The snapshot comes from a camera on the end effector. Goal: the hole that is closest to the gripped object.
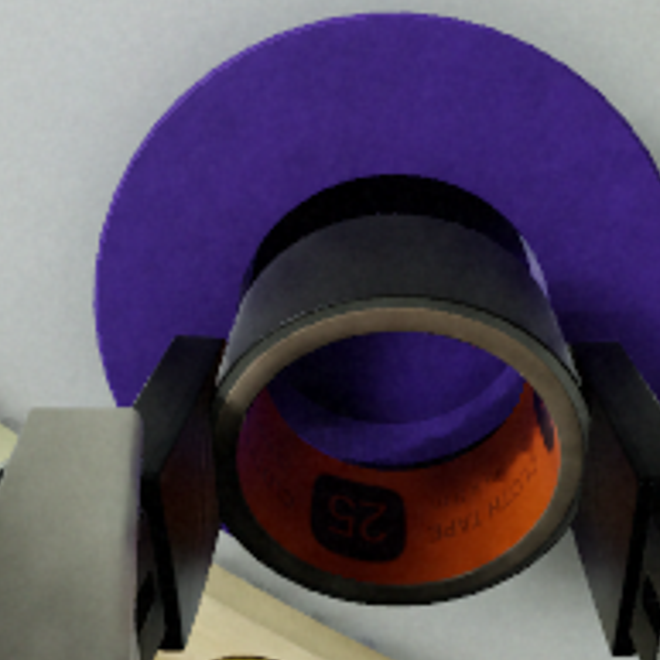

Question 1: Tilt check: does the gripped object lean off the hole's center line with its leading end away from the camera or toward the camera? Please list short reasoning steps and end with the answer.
If it were straight, the gripped object would be seen about 21° from end-on
It's seen about 29° from end-on
Its rear end leans 29 - 21 = 8° away from the camera, so its leading end points toward the camera
Final answer: toward
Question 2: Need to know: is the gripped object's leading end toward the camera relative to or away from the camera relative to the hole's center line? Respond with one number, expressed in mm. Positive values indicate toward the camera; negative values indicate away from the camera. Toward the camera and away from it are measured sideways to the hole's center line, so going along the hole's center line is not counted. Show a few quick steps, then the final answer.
Leading end at (395, 364), hole at (393, 326)
Gap along the axis ≈ 9.9 mm
Pushed straight in, it lands at (393, 341)
Its miss has a component of 14.9 px away from the camera
Scale that way ≈ 6.21 px/mm
Offset = 14.9 / 6.21 = 2.4 mm
Final answer: -2.4
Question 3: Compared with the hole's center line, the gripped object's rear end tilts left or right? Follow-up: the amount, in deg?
2° left
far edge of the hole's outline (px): (402, 466)
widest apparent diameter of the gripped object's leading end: 328 px
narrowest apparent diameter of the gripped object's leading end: 278 px
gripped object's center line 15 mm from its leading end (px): (395, 422)
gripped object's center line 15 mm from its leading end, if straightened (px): (397, 407)
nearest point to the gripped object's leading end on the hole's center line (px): (394, 348)
